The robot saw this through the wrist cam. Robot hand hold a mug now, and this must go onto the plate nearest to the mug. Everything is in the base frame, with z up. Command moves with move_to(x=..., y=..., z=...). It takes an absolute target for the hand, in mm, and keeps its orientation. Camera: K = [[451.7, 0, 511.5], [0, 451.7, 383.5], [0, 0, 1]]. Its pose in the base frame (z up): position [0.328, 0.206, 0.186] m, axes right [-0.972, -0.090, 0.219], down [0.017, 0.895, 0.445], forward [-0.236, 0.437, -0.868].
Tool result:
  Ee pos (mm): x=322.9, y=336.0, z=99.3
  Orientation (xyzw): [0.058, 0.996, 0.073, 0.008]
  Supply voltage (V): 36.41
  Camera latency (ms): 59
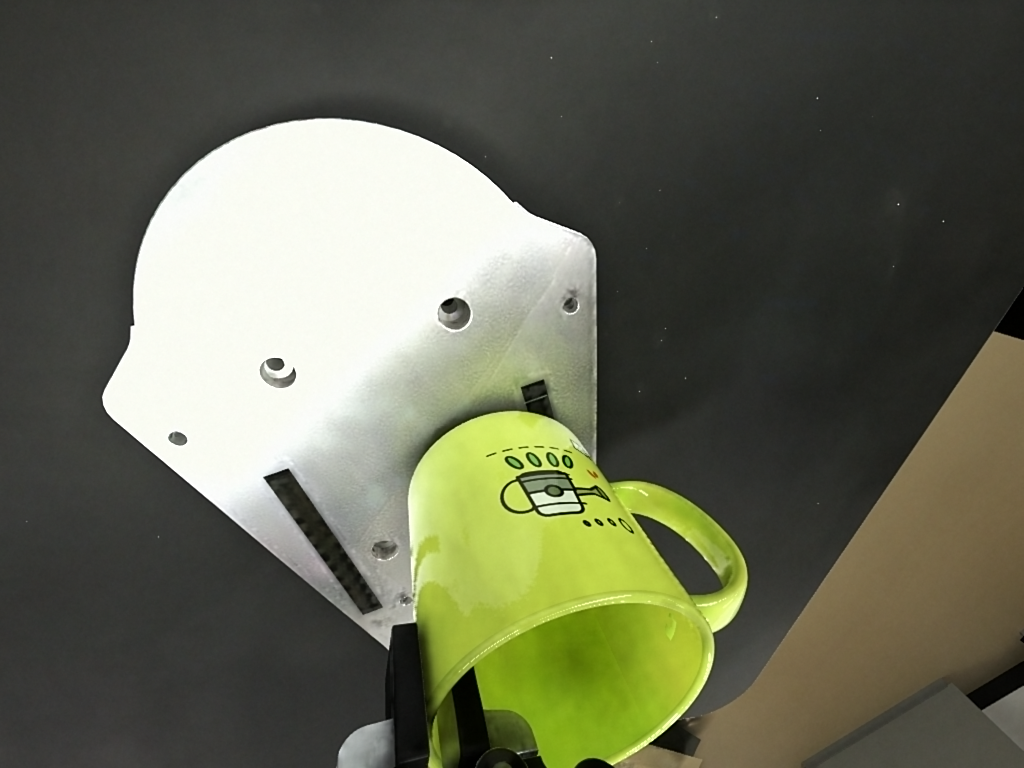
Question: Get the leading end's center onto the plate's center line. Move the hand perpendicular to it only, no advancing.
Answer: move_to(x=355.1, y=330.8, z=99.3)
